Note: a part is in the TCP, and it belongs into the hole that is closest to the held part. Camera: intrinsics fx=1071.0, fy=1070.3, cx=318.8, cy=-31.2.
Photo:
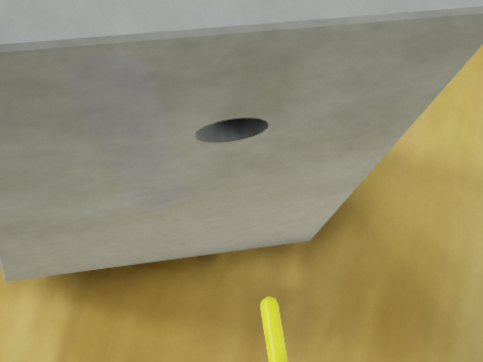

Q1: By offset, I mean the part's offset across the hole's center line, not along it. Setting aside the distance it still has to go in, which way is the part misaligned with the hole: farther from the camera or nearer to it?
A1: Farther

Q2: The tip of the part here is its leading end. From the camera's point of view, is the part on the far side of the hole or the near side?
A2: The far side

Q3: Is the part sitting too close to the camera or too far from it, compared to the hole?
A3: Too far

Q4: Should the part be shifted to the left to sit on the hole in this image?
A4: Yes
